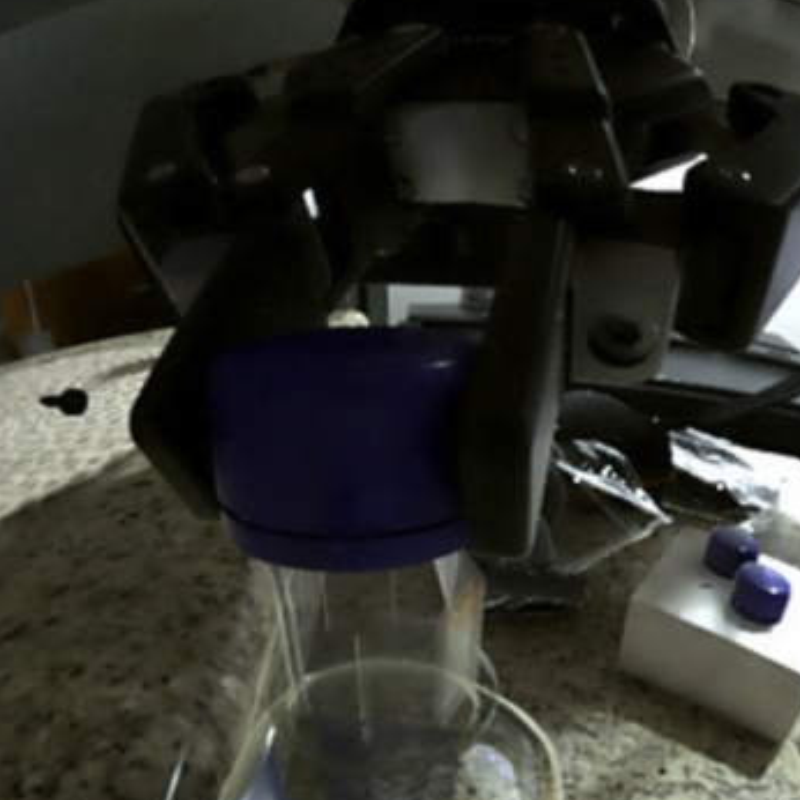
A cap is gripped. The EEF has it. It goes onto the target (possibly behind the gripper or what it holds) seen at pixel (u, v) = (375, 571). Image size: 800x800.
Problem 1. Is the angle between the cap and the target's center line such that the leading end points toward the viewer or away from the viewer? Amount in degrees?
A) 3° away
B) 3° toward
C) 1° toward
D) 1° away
B
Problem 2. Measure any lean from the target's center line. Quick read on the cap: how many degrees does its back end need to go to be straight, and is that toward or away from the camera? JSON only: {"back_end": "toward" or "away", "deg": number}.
{"back_end": "toward", "deg": 3}
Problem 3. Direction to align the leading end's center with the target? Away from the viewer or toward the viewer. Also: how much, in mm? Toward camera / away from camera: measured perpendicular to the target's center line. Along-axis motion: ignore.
2.7 mm toward
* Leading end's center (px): [357, 509]
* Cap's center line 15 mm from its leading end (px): [351, 384]
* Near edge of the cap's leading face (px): [359, 572]
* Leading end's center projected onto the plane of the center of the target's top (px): [360, 561]
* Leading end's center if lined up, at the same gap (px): [373, 518]
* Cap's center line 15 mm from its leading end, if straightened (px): [349, 386]
